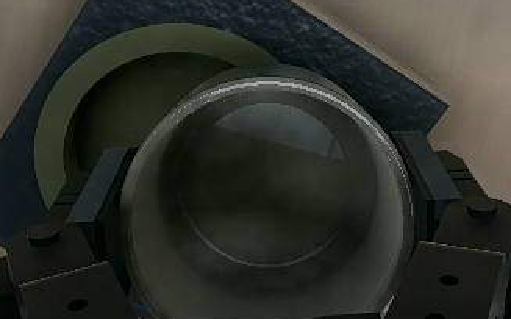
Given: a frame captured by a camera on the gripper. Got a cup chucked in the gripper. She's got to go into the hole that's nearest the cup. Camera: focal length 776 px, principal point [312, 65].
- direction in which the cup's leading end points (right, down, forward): [-0.06, -0.09, 0.99]
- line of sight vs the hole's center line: 25°

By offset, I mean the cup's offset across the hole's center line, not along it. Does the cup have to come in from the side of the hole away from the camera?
No

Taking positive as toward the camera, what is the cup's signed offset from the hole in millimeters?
+3 mm
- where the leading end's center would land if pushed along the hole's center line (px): [267, 157]
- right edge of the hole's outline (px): [295, 170]

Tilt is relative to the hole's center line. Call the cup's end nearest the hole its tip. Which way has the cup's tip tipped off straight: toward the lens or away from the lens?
Away from the lens, by 12°.

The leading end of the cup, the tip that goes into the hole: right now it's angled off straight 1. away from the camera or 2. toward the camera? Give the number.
1

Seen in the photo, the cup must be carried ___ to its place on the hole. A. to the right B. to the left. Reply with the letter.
B

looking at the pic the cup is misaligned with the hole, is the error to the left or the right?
to the right
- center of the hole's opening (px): [181, 162]
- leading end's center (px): [268, 177]
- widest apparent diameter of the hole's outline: 233 px
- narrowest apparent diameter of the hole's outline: 211 px
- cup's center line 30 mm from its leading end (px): [268, 212]
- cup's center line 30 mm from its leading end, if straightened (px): [271, 242]
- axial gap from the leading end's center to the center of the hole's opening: 12 mm

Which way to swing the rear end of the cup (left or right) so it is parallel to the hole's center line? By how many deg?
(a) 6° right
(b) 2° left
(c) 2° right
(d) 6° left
c

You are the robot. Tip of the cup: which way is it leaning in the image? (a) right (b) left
a
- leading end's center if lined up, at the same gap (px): [176, 183]
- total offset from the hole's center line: 22 mm
